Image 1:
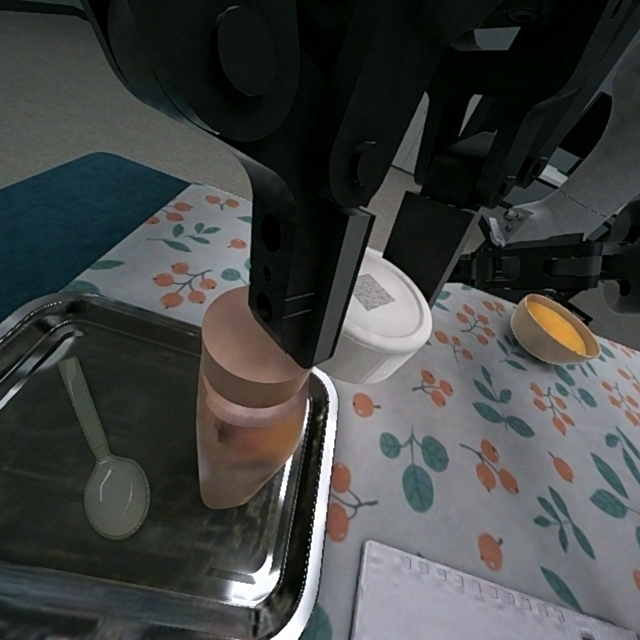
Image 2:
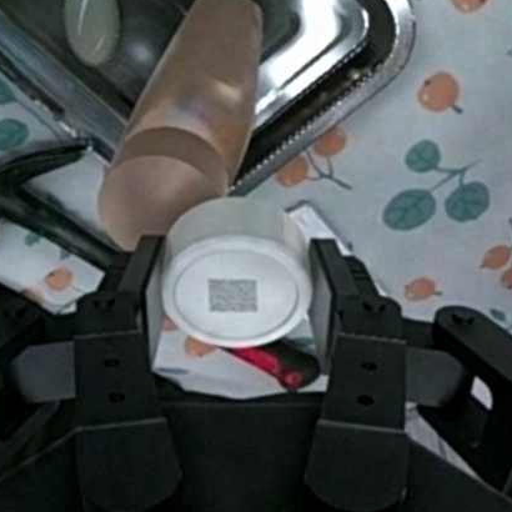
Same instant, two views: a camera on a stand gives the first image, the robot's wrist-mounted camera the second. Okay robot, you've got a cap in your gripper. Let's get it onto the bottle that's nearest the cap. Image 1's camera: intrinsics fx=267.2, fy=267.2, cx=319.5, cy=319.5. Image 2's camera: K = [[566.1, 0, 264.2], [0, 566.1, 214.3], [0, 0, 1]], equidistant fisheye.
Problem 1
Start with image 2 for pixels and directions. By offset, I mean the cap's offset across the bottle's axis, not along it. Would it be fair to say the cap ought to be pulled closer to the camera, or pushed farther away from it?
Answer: pulled
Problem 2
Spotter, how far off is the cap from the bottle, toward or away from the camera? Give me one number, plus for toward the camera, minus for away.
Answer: -7.4 mm
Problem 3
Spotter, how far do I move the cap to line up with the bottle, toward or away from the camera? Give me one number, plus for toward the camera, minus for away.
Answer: +7.4 mm
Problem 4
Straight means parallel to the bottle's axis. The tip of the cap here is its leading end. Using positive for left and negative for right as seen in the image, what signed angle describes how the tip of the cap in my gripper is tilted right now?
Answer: 3°
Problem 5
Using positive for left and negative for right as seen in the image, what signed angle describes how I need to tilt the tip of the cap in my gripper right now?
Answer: -3°
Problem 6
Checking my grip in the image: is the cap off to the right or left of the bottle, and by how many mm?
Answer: Right, 23.9 mm
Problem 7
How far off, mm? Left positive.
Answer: -23.9 mm
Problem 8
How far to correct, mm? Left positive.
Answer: 23.9 mm
